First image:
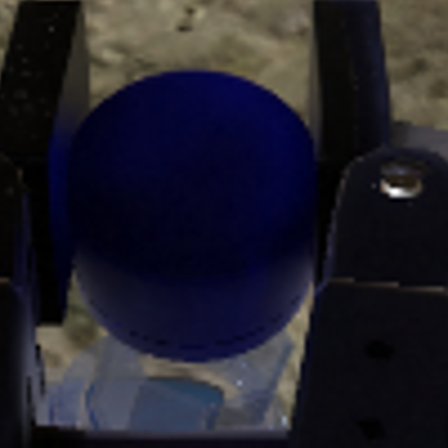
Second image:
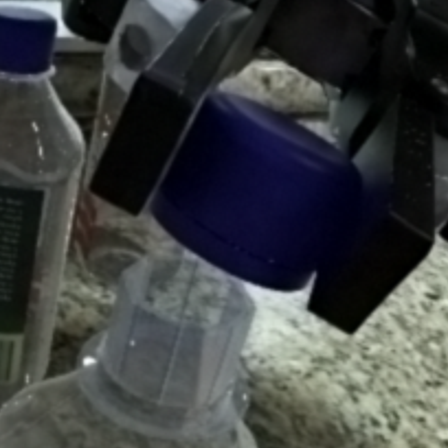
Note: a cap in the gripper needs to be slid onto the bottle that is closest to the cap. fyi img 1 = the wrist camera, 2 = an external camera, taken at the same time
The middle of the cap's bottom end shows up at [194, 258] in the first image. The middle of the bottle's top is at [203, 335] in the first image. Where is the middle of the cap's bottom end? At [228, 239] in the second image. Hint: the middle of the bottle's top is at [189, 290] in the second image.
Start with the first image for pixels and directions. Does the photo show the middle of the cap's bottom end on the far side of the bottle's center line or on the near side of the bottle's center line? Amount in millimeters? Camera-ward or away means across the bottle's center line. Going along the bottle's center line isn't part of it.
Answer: far side, 1 mm
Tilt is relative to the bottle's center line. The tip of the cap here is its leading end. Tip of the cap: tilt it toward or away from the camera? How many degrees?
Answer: Toward, 11°
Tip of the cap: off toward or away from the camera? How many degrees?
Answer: Away, 11°
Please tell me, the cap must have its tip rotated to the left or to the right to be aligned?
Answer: To the left.
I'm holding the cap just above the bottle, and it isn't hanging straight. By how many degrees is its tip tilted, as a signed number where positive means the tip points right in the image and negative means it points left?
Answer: 10°
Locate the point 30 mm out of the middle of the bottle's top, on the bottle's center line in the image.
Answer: [261, 174]
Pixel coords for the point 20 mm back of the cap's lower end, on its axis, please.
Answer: [192, 159]
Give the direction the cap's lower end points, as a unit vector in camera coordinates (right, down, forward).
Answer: [-0.07, 0.55, 0.83]
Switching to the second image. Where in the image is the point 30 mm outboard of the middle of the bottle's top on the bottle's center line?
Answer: [233, 128]
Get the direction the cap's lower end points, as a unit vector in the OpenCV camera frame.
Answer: [-0.41, 0.81, 0.42]
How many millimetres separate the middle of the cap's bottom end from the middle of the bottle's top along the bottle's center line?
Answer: 12 mm
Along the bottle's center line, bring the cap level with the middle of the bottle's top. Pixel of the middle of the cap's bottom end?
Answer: [209, 301]
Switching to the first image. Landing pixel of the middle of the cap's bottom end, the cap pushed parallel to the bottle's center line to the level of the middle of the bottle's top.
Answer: [173, 320]
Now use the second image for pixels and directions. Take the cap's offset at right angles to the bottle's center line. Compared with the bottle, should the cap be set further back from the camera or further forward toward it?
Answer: Further back
